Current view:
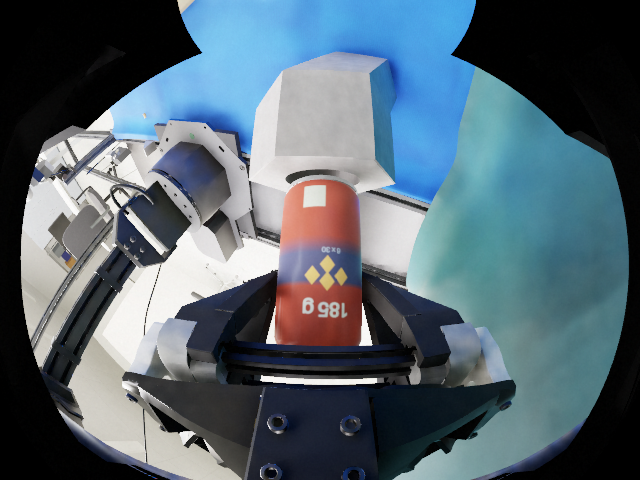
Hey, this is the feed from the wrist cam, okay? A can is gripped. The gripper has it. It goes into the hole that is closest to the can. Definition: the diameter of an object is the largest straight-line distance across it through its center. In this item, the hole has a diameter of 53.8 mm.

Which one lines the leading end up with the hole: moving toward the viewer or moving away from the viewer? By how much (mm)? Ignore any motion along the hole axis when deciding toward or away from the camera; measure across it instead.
Can't tell exactly from this view: somewhere between 3.0 mm toward and 9.0 mm away. I'd look again from closer, or from another side.

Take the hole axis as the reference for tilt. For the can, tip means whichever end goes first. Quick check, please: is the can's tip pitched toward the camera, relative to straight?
No

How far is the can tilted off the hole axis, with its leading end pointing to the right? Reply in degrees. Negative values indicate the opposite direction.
0.5

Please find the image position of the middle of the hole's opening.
(322, 180)

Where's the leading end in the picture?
(322, 194)

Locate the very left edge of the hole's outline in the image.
(285, 180)

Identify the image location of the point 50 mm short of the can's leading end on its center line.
(320, 263)

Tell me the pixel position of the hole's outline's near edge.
(322, 169)

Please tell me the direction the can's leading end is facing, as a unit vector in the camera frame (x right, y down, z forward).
[0.03, -0.94, 0.33]

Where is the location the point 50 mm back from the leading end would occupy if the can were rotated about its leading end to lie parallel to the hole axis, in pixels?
(320, 265)

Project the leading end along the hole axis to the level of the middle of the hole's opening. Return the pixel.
(322, 180)
